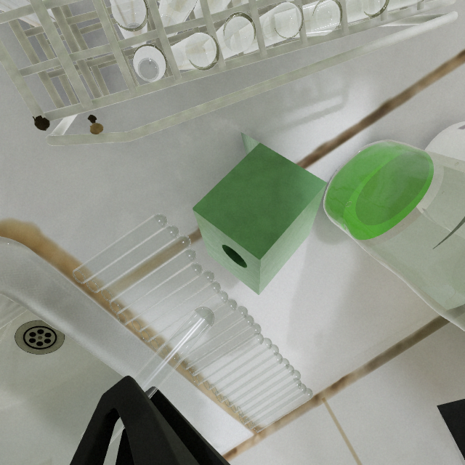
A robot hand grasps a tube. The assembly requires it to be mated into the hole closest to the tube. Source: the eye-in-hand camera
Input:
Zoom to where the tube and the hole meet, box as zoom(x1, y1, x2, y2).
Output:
zoom(70, 170, 290, 390)
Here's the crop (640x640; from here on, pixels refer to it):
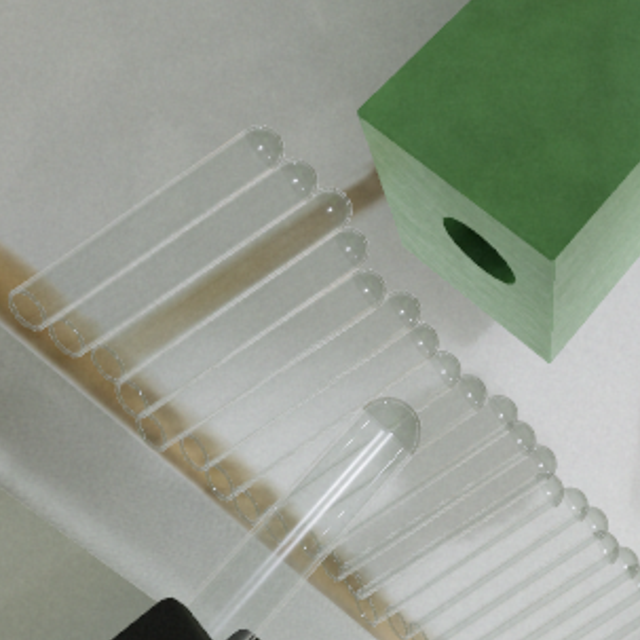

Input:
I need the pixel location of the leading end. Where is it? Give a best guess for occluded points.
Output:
(411, 405)

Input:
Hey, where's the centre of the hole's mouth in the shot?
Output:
(478, 251)

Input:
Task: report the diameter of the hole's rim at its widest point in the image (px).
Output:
96 px

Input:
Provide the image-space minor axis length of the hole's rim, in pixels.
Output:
24 px

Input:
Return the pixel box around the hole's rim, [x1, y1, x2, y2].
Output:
[442, 217, 515, 284]

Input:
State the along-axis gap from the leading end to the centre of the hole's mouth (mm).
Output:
28.5 mm

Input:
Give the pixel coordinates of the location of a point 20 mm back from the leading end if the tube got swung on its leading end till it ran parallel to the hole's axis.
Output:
(324, 503)

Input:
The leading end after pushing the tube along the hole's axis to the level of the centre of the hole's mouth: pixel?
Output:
(522, 278)

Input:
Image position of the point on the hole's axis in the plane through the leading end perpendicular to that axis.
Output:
(369, 371)

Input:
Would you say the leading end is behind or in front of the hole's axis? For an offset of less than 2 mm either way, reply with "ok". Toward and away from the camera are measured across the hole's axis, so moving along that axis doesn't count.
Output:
In front

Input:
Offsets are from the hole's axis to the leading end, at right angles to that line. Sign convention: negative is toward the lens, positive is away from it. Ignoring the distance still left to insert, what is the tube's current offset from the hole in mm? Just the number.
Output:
-6.2

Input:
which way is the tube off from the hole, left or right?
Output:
right

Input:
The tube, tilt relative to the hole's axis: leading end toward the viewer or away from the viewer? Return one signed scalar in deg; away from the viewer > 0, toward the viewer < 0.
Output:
0
